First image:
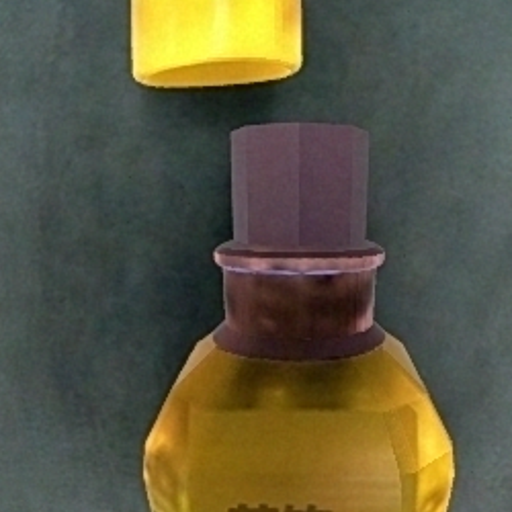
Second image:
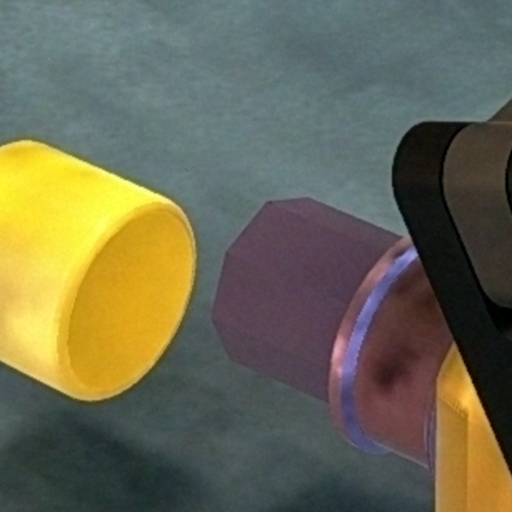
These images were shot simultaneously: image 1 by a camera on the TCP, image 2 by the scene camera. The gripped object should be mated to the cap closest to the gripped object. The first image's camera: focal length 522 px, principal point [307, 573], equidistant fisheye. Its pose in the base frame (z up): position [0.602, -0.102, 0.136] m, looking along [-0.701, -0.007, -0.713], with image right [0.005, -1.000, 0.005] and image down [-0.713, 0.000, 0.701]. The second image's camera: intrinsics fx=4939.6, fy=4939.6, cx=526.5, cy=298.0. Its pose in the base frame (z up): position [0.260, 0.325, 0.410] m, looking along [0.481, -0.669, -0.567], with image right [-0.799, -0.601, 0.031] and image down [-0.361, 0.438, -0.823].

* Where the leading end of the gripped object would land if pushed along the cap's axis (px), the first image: [300, 69]
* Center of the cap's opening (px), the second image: [130, 302]
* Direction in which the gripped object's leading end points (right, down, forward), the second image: [-0.80, -0.35, 0.49]
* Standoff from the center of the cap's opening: 12 mm
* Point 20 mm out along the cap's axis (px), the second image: [244, 356]
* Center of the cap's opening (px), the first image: [217, 74]
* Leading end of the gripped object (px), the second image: [267, 277]
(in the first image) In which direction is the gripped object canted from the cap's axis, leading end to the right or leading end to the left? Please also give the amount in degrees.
0°
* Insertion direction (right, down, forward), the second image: [-0.80, -0.36, 0.48]
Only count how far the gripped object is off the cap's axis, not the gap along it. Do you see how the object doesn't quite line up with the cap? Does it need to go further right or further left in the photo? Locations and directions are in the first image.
It needs to go further left.
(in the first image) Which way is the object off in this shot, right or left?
It's off to the right.
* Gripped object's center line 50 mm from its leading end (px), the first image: [299, 372]
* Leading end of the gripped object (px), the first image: [299, 128]
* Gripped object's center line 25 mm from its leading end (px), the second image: [413, 342]
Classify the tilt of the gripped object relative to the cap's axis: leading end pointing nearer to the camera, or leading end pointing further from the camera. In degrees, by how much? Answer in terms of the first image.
Further, 1°
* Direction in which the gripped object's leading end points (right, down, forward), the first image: [0.01, -0.73, -0.69]
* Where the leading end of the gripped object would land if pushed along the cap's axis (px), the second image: [200, 246]
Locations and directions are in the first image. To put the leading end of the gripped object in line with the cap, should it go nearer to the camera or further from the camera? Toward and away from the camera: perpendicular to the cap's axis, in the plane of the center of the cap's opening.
Further
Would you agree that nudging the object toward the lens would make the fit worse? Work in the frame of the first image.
Yes
